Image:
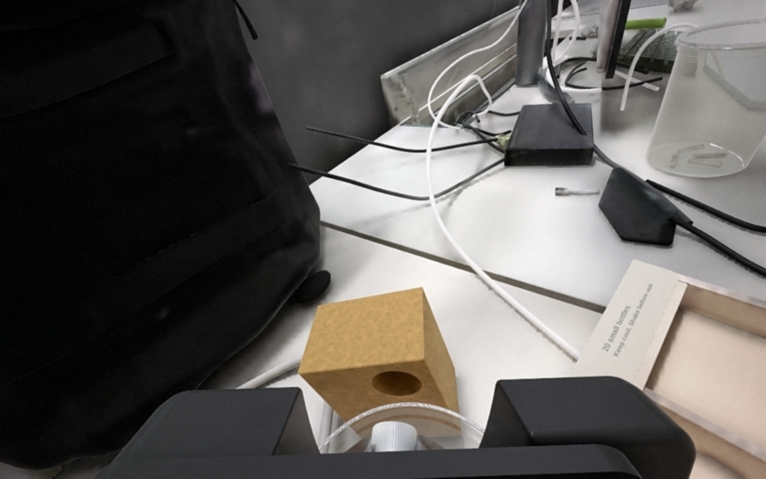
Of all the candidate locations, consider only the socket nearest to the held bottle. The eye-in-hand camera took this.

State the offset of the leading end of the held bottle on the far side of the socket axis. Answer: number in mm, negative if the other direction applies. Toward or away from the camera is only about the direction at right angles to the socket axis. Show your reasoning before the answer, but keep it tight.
Leading end at (394, 429), socket at (396, 384)
Gap along the axis ≈ 20.9 mm
Pushed straight in, it lands at (396, 385)
Its miss has a component of 1.6 px away from the camera
Scale that way ≈ 0.93 px/mm
Offset = 1.6 / 0.93 = 1.7 mm
=> +1.7
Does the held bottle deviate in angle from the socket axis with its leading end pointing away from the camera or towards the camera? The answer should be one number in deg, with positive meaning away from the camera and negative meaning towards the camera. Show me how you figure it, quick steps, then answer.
Leading end at (394, 429)
10 mm back along its center line: (393, 454)
If it were straight, that would be at (393, 453)
The difference has a component of 0.1 px away from the camera
At about 0.77 px/mm, that's 0.1 / 0.77 = 0.1 mm
Its back end leans asin(0.1 / 10) = 1° that way, so its leading end points towards the camera
=> -1
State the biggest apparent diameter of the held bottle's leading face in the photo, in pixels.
44 px
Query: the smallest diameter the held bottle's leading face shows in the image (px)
17 px
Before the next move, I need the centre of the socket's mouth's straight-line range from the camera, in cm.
18.0 cm
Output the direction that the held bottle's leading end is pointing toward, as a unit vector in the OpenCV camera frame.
[0.07, -0.63, 0.77]
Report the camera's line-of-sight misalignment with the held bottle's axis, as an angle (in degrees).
71°
